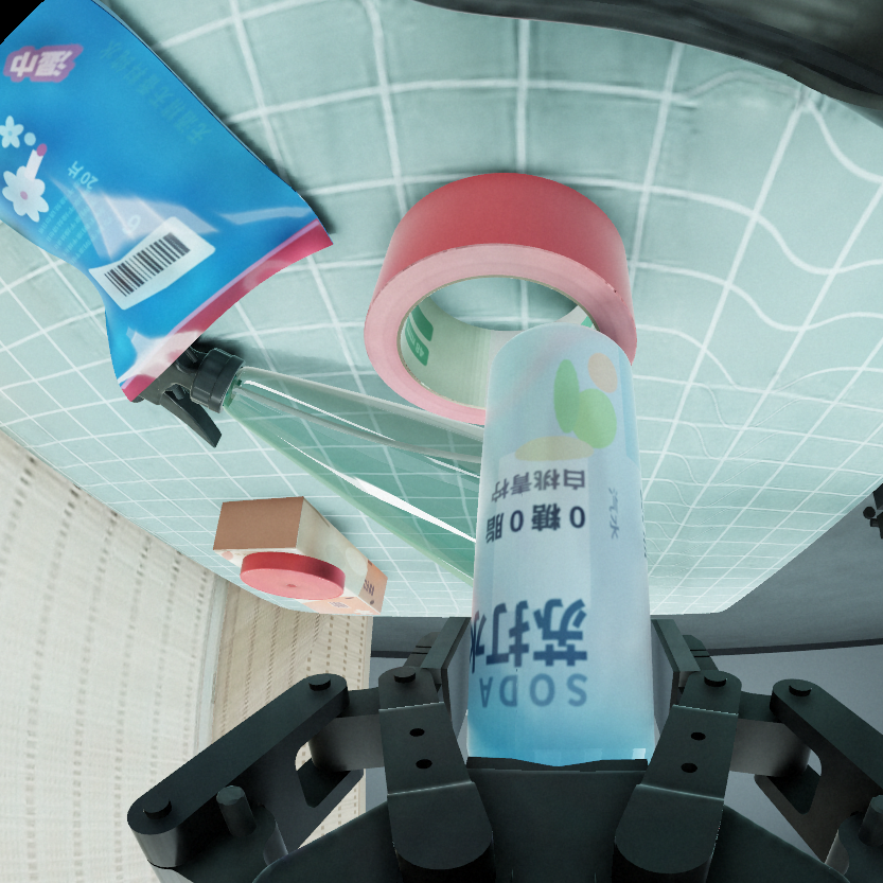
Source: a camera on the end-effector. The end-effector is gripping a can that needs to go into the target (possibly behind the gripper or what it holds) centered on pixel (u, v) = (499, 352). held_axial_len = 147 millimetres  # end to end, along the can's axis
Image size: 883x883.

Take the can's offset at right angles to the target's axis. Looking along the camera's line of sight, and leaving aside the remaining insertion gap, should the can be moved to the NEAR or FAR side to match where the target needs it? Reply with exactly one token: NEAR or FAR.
NEAR
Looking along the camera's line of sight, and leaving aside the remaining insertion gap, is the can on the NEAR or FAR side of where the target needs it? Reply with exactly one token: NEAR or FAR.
FAR
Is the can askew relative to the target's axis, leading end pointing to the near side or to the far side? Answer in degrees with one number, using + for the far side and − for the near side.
1
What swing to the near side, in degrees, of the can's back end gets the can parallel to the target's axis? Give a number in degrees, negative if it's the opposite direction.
-1
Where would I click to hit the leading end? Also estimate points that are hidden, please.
[560, 361]
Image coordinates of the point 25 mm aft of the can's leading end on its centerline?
[560, 415]
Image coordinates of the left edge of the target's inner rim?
[401, 353]
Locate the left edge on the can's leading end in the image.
[501, 360]
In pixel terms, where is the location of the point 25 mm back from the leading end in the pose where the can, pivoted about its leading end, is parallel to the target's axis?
[561, 416]
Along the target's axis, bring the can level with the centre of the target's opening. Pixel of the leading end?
[560, 356]
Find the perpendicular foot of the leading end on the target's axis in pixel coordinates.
[498, 357]
